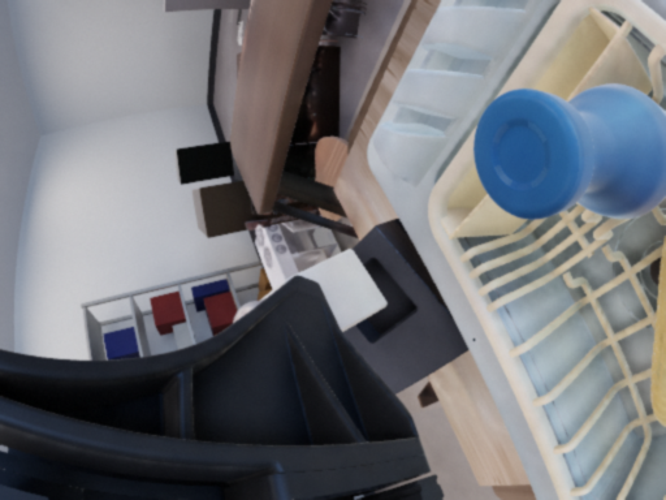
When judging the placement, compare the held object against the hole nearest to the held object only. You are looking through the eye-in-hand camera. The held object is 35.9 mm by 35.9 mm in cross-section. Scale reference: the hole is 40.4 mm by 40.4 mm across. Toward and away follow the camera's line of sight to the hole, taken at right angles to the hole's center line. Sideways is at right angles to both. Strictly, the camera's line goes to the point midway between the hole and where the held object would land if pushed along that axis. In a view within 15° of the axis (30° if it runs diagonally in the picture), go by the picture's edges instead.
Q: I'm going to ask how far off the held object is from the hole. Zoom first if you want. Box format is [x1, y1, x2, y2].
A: [310, 160, 500, 350]
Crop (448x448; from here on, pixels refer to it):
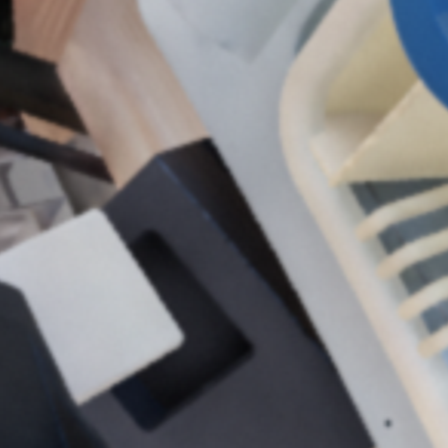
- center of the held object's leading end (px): (86, 310)
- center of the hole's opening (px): (149, 335)
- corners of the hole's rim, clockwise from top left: (50, 318), (151, 224), (259, 352), (146, 435)
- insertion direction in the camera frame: [0.49, -0.19, 0.85]
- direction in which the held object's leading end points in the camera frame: [0.50, -0.14, 0.86]
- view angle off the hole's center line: 30°
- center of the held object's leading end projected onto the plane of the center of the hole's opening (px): (120, 288)
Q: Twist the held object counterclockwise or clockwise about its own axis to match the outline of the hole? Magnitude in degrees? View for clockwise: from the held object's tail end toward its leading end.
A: counterclockwise, 7°
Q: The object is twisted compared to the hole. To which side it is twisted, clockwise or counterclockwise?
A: Clockwise
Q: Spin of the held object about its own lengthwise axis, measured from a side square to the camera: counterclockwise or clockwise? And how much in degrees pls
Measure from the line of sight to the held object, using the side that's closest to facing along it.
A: counterclockwise, 5°
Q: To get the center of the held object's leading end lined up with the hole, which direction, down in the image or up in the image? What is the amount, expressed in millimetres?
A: down, 14 mm
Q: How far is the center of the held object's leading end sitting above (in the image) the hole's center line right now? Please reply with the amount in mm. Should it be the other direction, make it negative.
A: 14
